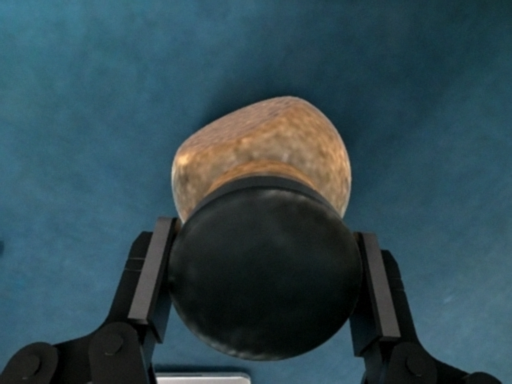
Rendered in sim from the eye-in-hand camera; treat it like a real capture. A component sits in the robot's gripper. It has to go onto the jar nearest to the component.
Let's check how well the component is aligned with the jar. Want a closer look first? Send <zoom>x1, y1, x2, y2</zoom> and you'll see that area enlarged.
<zoom>120, 100, 400, 380</zoom>
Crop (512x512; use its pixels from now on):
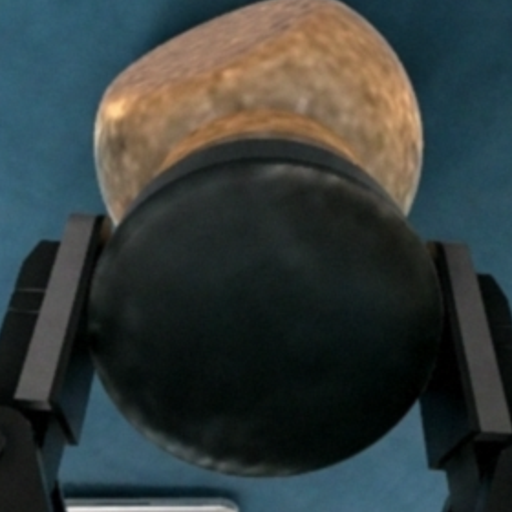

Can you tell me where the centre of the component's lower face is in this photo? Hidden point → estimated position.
(262, 291)

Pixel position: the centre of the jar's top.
(264, 246)

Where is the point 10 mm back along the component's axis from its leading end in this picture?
(264, 316)

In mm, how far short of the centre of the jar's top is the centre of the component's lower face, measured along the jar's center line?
9.1 mm

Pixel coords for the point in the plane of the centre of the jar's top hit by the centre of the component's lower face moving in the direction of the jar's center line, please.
(261, 265)

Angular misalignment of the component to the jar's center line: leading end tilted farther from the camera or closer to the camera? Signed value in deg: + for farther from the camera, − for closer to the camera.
10

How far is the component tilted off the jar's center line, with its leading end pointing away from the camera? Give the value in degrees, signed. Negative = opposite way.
10

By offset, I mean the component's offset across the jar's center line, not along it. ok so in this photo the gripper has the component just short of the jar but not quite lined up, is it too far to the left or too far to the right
too far to the left

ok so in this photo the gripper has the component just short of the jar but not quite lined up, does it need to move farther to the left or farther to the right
farther to the right

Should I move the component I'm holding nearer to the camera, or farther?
I should move it nearer.
